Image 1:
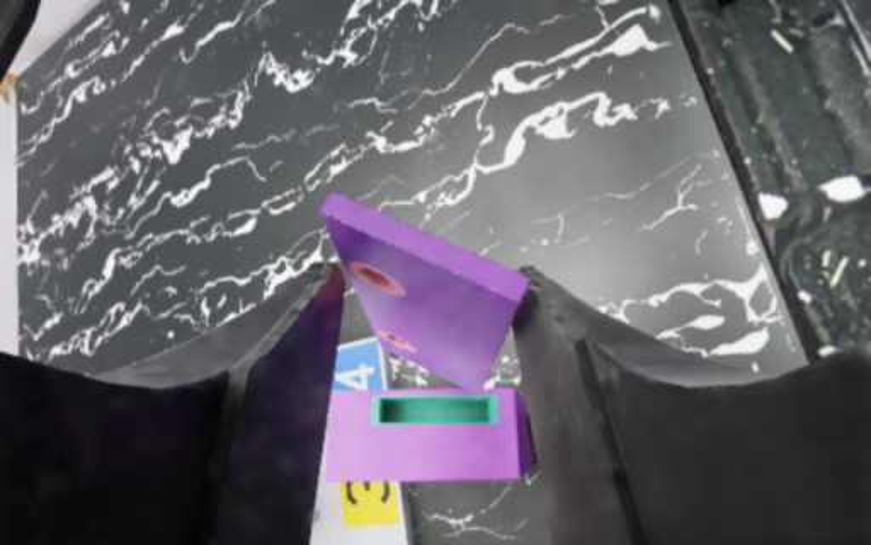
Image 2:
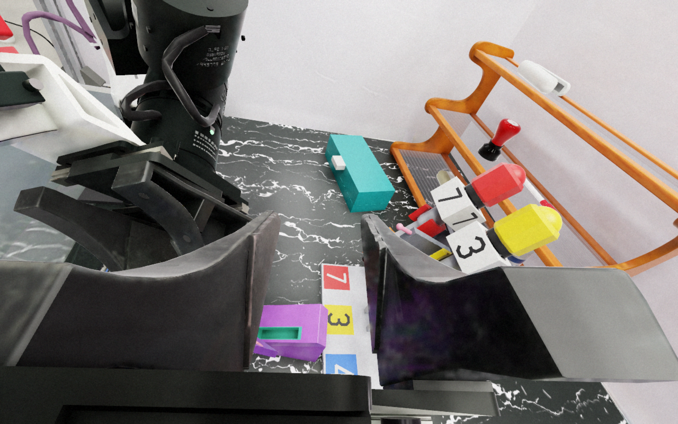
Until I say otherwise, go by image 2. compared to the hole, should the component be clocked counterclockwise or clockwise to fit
counterclockwise

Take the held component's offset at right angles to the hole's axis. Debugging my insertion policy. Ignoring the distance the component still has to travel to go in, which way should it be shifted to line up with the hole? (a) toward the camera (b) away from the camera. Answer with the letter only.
b

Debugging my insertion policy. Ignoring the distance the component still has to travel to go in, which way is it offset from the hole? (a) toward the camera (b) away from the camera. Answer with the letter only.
a

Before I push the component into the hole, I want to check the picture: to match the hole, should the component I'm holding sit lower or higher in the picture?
higher

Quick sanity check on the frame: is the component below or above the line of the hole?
Below

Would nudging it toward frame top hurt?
No
